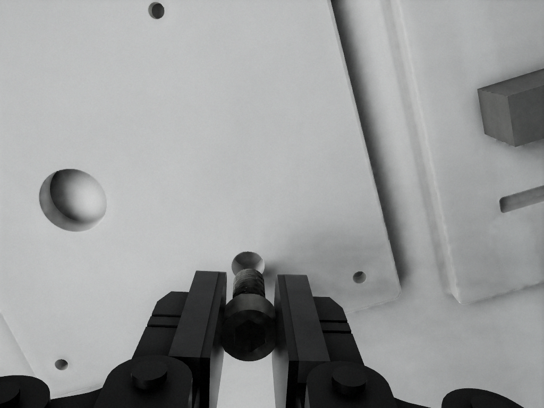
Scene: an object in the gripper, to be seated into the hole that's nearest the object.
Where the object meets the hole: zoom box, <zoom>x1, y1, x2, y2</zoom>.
<zoom>180, 210, 320, 350</zoom>
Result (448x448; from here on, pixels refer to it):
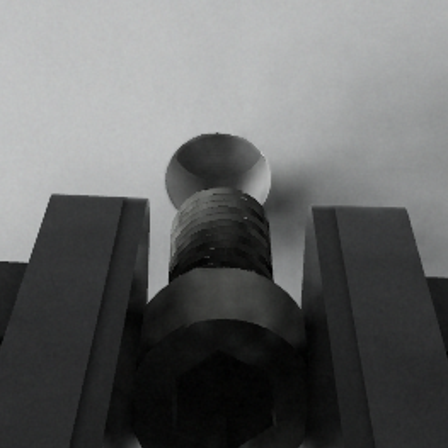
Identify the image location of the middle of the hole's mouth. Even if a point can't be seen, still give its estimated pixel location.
x=218, y=181
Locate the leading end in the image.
x=220, y=228
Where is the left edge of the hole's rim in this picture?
x=166, y=181
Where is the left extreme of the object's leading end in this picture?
x=171, y=229
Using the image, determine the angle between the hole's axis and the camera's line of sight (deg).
26°
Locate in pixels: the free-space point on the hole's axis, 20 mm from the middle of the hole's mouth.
x=218, y=296
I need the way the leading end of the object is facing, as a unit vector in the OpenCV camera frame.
[-0.05, -0.27, 0.96]
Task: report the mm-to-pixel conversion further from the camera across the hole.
10.4
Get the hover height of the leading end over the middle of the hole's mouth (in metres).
0.0059 m
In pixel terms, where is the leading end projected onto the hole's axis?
x=218, y=211
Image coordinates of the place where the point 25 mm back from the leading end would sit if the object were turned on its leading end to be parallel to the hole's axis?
x=221, y=395
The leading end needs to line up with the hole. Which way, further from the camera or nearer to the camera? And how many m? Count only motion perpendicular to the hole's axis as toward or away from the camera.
nearer, 0.0016 m
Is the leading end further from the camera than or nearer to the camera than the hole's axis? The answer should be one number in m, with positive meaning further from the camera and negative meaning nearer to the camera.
0.0016
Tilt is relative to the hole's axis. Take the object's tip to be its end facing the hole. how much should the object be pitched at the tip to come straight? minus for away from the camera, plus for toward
+3°
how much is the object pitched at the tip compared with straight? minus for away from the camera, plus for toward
-3°
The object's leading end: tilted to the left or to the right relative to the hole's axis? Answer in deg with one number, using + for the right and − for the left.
0
